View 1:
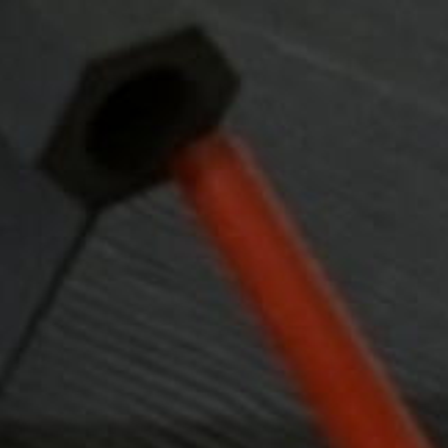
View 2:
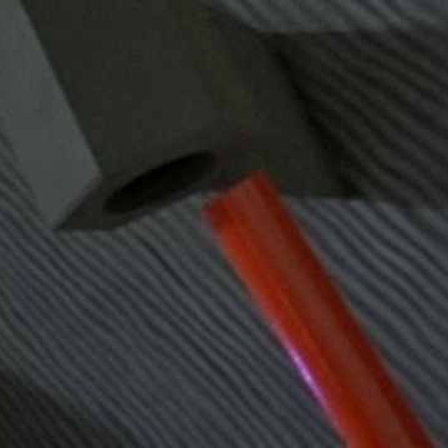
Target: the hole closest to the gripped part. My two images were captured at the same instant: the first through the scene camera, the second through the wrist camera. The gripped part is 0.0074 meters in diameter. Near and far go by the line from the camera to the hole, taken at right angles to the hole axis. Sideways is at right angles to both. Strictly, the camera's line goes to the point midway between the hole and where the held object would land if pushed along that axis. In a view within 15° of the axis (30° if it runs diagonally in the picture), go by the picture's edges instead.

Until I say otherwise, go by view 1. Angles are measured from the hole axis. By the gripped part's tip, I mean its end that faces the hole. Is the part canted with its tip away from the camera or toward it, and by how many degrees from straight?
Tip toward the camera, 8°

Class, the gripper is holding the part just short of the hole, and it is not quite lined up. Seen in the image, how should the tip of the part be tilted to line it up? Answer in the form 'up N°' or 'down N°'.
down 13°

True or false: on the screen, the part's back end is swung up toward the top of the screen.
False

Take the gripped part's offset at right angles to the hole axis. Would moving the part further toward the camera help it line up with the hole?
Yes

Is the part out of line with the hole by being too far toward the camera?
No

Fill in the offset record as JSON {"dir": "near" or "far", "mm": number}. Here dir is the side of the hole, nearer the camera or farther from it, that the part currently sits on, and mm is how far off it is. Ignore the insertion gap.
{"dir": "far", "mm": 5.5}
